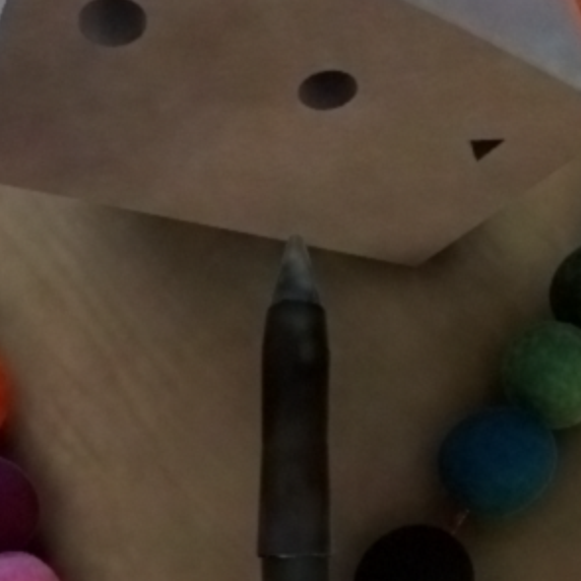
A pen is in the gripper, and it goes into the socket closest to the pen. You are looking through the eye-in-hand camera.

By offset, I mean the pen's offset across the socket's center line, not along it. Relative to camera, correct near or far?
Far
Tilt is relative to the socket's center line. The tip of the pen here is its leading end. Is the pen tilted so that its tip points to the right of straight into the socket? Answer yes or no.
yes
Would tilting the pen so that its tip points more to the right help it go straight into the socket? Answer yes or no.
no
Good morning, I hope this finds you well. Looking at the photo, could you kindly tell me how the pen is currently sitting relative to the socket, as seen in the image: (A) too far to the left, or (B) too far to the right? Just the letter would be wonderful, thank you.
A
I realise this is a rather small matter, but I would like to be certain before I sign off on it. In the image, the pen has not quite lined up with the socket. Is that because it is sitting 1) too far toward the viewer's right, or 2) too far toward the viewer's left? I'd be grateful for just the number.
2
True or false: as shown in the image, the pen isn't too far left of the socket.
False
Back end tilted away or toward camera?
toward
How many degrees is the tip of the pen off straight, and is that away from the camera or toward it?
2°, away from the camera
